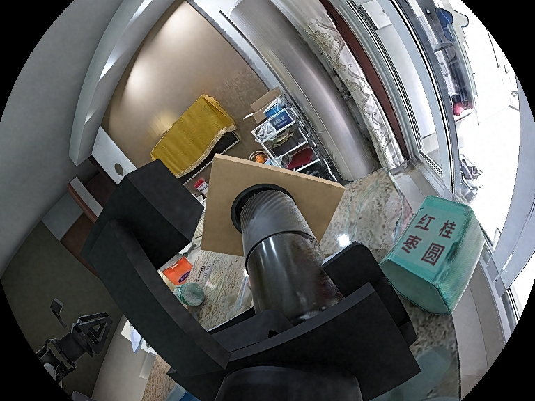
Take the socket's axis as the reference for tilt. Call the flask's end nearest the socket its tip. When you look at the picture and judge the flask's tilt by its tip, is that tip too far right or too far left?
The tip is too far left.

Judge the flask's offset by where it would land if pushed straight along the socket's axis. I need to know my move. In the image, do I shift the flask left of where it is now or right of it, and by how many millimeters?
Left of it, 7 mm

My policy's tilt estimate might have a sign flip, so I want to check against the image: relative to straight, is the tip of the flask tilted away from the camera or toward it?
The tip is tilted away from the camera.

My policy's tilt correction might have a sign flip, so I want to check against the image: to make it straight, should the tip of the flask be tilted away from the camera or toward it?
The tip should be tilted toward the camera.

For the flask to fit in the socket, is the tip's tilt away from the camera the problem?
Yes
